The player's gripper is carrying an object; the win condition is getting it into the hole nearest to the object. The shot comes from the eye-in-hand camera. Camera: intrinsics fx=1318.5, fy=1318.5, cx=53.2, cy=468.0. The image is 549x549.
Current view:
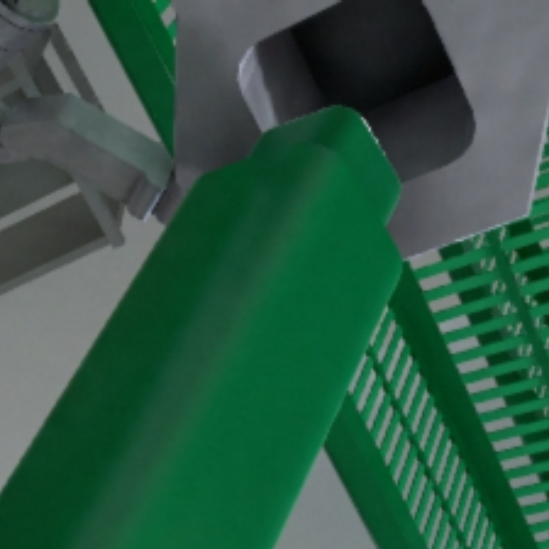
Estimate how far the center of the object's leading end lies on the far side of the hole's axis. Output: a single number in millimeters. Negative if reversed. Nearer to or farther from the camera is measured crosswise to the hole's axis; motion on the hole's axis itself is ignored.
+6.0
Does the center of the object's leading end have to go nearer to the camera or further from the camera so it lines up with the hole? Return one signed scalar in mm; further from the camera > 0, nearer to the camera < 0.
-6.0
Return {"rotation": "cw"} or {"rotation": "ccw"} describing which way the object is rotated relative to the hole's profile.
{"rotation": "ccw"}
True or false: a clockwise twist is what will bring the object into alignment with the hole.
True
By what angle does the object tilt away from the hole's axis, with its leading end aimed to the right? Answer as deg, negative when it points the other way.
+8
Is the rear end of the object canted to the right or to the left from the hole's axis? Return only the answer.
left
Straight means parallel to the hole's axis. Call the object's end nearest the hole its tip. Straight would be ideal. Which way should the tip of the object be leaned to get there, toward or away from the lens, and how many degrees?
Away from the lens, 14°
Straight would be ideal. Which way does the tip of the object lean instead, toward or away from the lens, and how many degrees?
Toward the lens, 14°
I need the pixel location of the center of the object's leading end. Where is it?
[330, 164]
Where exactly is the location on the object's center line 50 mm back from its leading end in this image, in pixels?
[184, 434]
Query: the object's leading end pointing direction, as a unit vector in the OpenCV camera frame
[0.44, -0.73, 0.53]
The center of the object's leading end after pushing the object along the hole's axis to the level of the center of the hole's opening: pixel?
[336, 142]
